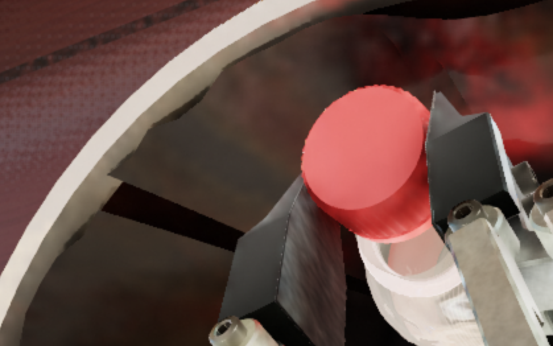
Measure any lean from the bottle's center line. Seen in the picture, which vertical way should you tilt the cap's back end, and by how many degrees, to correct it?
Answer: Down, 8°

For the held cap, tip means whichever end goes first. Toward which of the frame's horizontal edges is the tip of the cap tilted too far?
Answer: Toward the bottom edge

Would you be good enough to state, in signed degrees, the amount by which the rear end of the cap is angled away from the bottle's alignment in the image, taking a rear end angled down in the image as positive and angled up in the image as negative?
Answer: -8°

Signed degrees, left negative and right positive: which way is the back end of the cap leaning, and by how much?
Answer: -5°

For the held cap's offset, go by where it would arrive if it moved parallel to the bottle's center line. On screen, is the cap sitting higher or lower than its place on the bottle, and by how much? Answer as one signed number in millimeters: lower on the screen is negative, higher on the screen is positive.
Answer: +8.4 mm
